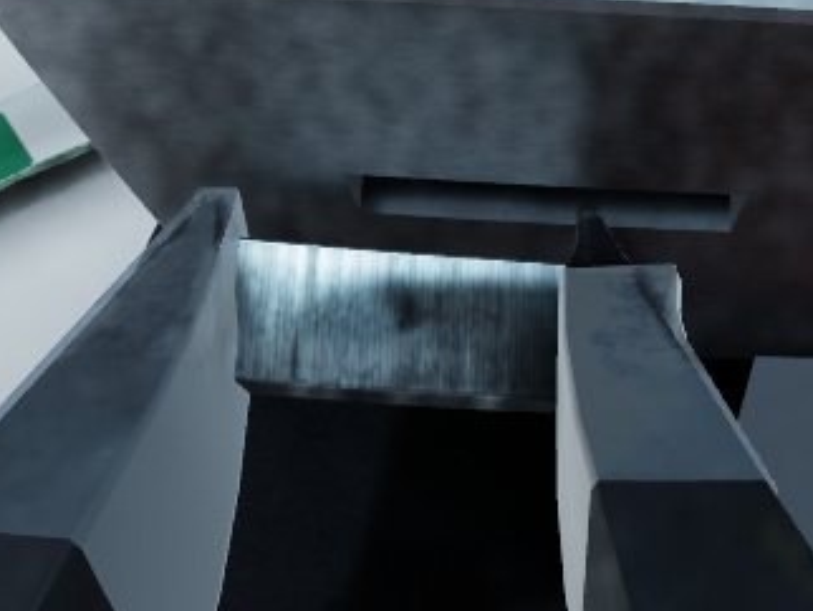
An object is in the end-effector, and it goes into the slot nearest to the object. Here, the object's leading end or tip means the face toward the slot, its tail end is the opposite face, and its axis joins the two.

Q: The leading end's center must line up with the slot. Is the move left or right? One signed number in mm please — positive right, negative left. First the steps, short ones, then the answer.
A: Leading end at [392, 258], slot at [545, 205]
Gap along the axis ≈ 5.0 mm
Pushed straight in, it lands at [397, 204]
Its miss has a component of 147.7 px left
Scale that way ≈ 11.33 px/mm
Offset = 147.7 / 11.33 = 13.0 mm
Answer: +13.0
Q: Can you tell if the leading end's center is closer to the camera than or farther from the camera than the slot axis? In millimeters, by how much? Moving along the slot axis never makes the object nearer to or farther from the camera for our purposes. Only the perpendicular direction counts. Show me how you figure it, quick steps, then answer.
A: Leading end at [392, 258], slot at [545, 205]
Gap along the axis ≈ 5.0 mm
Pushed straight in, it lands at [397, 204]
Its miss has a component of 10.8 px farther from the camera
Scale that way ≈ 3.53 px/mm
Offset = 10.8 / 3.53 = 3.1 mm
Answer: farther, 3.1 mm
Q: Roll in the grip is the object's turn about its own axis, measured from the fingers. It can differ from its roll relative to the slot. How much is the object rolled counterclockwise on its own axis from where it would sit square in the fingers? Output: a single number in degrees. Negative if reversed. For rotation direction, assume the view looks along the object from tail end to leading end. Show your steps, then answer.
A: Across its leading end, its midline runs from [224, 244] to [558, 269]
Square in the fingers, that would run from [227, 252] to [561, 262]
So it's rolled about 9° clockwise
Answer: -9
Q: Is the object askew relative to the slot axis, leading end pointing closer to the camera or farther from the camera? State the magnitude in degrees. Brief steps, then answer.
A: If it were straight, the object would be seen about 74° from end-on
It's seen about 73° from end-on
Its tail end leans 74 - 73 = 1° closer to the camera, so its leading end points farther from the camera
Answer: farther, 1°
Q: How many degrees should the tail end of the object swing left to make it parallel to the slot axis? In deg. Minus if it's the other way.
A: +2
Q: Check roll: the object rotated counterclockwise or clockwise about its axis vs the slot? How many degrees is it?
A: clockwise, 9°
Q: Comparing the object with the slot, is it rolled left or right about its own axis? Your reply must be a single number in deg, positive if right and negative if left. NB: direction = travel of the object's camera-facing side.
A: +9
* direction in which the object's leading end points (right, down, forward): [0.01, -0.89, 0.45]
